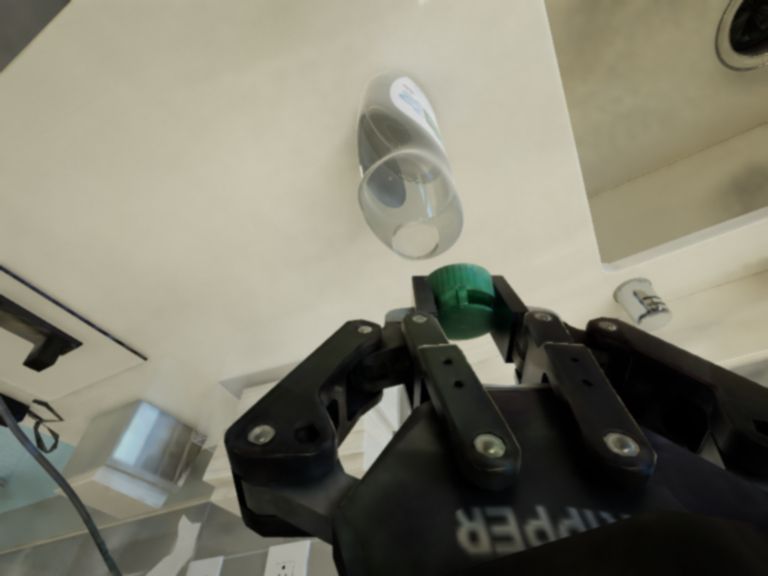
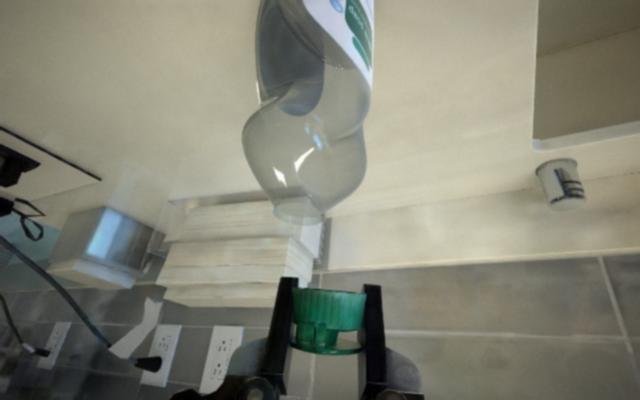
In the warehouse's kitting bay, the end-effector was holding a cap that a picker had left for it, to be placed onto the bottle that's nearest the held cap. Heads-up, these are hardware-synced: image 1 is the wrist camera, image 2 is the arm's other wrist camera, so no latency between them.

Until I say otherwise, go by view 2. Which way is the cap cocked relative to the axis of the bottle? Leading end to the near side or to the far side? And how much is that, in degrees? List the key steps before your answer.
If it were straight, the cap would be seen about 77° from end-on
It's seen about 91° from end-on
Its back end leans 91 - 77 = 14° to the far side, so its leading end points to the near side
Answer: near side, 14°

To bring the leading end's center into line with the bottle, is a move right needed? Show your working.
Leading end at [329, 290], bottle at [300, 206]
Gap along the axis ≈ 36.1 mm
Pushed straight on, it lands at [335, 209]
Its miss has a component of 35.1 px right
Scale that way ≈ 2.22 px/mm
Offset = 35.1 / 2.22 = 15.8 mm
Answer: no

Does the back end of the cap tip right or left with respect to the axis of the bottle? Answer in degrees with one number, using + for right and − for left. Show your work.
Leading end at [329, 290]
20 mm back along its center line: [324, 344]
If it were straight, that would be at [325, 345]
The difference has a component of 0.6 px right
At about 2.68 px/mm, that's 0.6 / 2.68 = 0.2 mm
Its back end leans asin(0.2 / 20) = 1° that way, so its leading end points left
Answer: 1
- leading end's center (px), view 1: [456, 283]
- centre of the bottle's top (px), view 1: [415, 238]
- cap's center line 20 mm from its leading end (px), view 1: [462, 324]
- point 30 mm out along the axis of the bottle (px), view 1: [419, 276]
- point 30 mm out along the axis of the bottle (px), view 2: [291, 271]
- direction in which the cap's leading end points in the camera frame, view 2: [0.09, -0.96, 0.25]
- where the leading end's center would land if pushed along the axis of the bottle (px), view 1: [446, 237]

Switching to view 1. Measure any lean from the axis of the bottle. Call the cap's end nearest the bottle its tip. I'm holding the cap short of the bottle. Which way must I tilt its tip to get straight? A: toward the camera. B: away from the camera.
B

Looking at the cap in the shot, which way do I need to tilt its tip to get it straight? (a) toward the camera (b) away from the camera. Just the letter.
b

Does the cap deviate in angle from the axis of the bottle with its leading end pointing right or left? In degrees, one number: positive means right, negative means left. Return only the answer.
3

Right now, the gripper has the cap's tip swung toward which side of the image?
Right
